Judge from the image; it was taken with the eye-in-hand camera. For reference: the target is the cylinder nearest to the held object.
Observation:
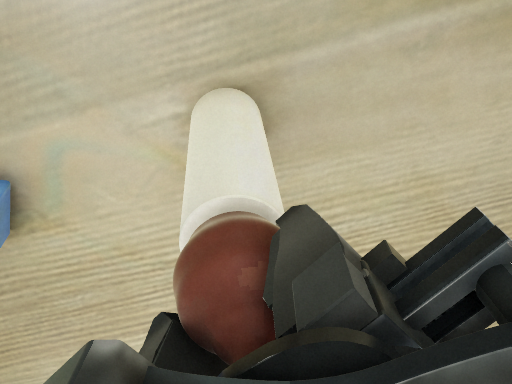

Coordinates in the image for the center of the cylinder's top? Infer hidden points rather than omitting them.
x=235, y=245

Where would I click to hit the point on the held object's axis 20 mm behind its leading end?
x=246, y=305

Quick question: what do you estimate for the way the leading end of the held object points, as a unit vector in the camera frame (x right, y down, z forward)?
[-0.17, -0.49, 0.85]

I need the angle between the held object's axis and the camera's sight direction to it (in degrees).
38

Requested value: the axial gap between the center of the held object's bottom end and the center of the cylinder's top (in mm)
2.4

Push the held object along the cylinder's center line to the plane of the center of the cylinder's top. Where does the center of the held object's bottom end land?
x=233, y=246

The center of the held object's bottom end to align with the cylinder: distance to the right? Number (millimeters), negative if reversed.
+0.4

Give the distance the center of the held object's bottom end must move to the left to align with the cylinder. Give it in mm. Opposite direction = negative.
-0.4

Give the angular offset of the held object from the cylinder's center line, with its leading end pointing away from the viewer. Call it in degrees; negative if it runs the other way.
-1

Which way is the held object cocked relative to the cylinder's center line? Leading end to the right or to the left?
left

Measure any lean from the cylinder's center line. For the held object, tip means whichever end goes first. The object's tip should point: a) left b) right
b

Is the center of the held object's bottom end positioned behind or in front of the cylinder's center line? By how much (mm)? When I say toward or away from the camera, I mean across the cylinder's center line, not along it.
0.5 mm behind
